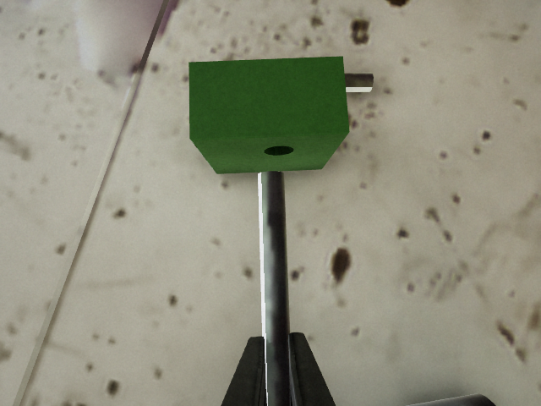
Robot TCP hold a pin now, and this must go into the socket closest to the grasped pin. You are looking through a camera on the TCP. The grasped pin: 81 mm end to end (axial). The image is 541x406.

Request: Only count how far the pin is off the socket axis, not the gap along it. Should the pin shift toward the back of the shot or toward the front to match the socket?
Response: Toward the back

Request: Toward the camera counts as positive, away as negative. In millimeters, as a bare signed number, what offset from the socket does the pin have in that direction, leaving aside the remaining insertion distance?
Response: 12.4

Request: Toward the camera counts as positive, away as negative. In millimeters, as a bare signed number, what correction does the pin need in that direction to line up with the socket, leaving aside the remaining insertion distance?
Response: -12.4

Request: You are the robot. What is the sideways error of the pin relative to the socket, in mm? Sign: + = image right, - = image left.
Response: -3.4 mm

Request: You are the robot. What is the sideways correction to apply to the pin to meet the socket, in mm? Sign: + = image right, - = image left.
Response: +3.4 mm

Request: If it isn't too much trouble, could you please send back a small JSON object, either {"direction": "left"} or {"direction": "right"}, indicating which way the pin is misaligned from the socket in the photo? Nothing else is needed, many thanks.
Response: {"direction": "left"}
